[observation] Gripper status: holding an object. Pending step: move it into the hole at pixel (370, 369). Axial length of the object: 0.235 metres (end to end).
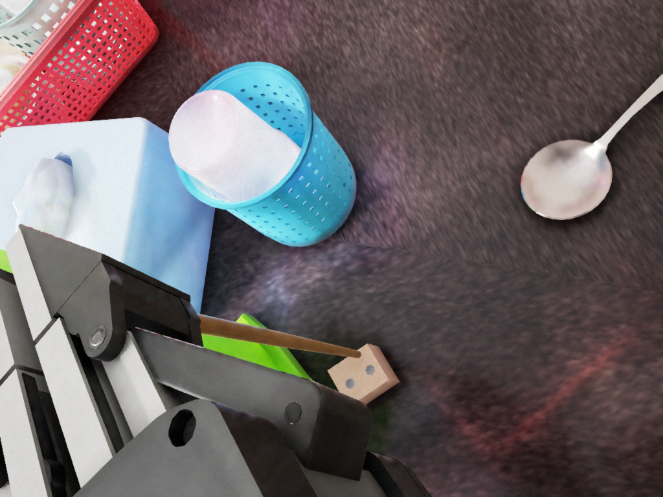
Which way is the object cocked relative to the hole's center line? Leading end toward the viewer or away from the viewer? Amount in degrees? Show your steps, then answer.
If it were straight, the object would be seen about 20° from end-on
It's seen about 20° from end-on
Its rear end leans 20 - 20 = 0°
So: 0°
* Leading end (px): (357, 354)
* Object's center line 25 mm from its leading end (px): (342, 351)
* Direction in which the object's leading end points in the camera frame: [0.37, 0.22, 0.90]
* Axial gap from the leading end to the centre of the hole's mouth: 25.2 mm
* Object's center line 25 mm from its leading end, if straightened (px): (342, 350)
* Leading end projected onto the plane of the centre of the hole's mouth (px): (371, 357)
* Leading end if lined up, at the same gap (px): (356, 367)
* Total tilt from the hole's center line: 1°
